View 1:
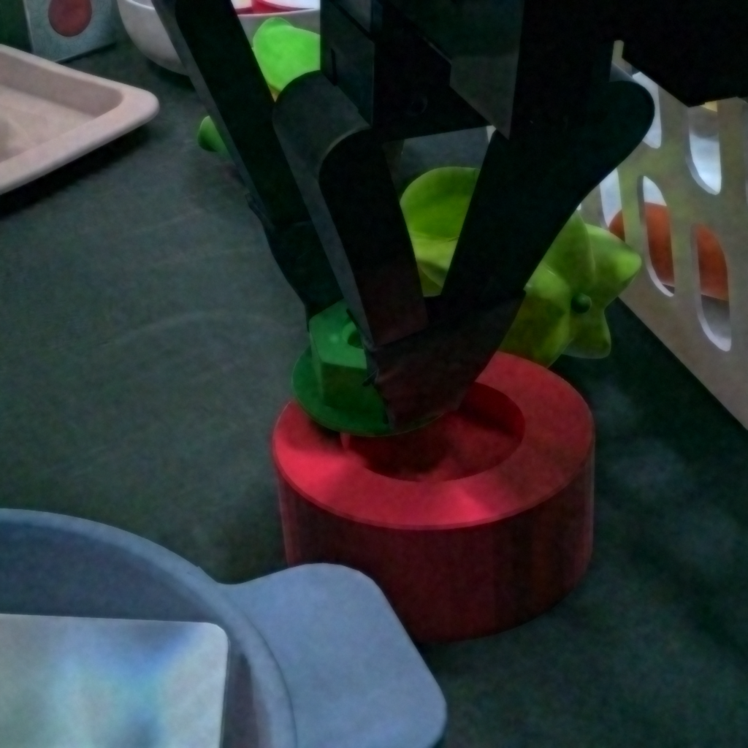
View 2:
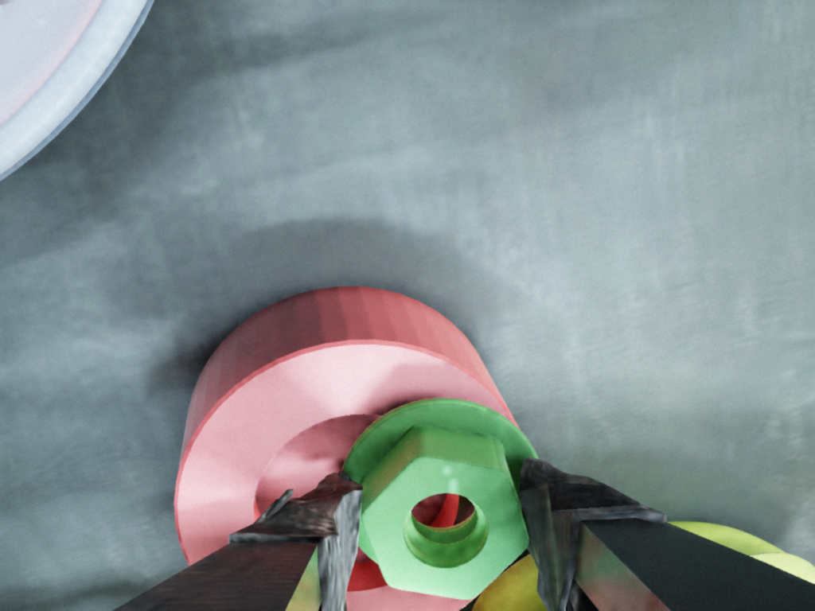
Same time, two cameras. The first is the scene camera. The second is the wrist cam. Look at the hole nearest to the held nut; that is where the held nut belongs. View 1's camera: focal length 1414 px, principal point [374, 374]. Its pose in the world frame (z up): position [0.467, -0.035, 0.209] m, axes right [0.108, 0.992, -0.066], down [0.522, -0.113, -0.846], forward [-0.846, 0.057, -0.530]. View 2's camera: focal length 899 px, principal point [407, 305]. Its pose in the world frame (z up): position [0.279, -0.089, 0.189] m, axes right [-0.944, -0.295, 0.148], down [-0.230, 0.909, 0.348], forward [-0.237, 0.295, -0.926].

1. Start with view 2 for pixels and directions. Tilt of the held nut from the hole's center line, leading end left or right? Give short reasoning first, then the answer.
Leading end at [441, 489]
10 mm back along its center line: [444, 520]
If it were straight, that would be at [452, 523]
The difference has a component of 7.2 px left
At about 6.3 px/mm, that's 7.2 / 6.3 = 1.1 mm
Its rear end leans asin(1.1 / 10) = 6° that way, so its leading end points right
Answer: Right

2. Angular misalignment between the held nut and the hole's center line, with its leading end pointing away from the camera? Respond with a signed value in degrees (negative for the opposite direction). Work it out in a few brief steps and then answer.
If it were straight, the held nut would be seen about 34° from end-on
It's seen about 29° from end-on
Its rear end leans 34 - 29 = 5° towards the camera, so its leading end points away from the camera
Answer: 5

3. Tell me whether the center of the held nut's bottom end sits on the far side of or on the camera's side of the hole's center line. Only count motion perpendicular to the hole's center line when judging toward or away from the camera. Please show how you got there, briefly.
View 2: leading end at [441, 489], hole at [358, 506]
View 1: leading end at [378, 380], hole at [432, 426]
Let g be the gap along the axis, d the offset away from view 2's camera, and s the offset to the right in view 2
s ≈ 14.5 mm
In view 2 it looks -0.1 mm out along the axis: 0.55 g + 0.83 d - 0.07 s = -0.1
In view 1 it looks 9.8 mm out along the axis: 0.83 g + 0.33 d + 0.46 s = 9.8
Solving: g = 4.5 mm, d = -1.9 mm
Answer: Camera's side
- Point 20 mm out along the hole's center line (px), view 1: [427, 337]
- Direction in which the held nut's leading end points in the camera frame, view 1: [0.07, 0.76, 0.64]
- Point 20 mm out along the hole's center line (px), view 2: [370, 578]
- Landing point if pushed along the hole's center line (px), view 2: [436, 475]
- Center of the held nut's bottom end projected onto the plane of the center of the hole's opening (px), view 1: [380, 399]
